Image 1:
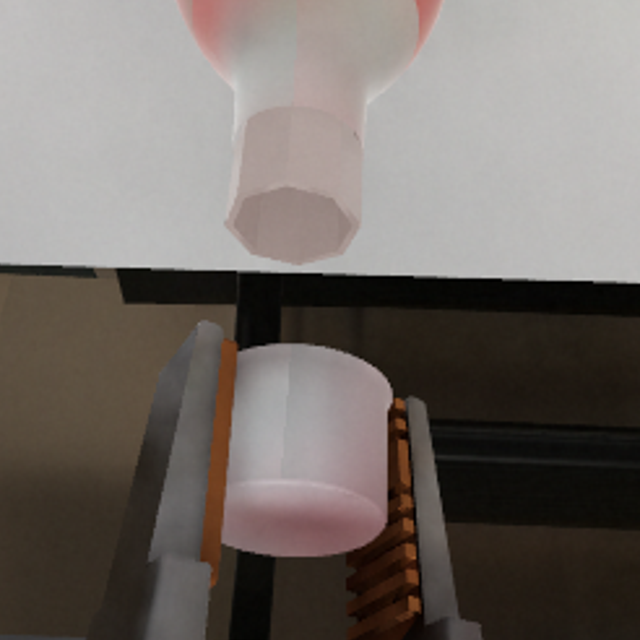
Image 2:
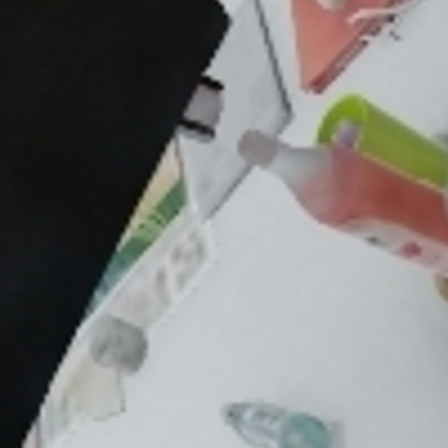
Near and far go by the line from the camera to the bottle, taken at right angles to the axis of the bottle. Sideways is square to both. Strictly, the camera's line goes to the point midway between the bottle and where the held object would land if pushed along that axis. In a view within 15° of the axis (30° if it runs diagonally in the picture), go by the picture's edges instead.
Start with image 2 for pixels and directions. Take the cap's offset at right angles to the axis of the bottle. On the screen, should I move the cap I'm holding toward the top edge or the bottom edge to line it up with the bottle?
bottom
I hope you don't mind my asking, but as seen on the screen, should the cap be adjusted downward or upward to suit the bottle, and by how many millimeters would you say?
Downward, 7.4 mm
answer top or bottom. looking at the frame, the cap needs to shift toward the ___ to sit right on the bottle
bottom
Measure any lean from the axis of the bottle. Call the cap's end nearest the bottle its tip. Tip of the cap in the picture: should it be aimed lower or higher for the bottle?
lower
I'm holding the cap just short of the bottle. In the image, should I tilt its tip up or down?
Down
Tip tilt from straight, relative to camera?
2° toward the camera.
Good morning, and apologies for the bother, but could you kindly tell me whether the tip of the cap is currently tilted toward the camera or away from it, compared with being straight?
Toward
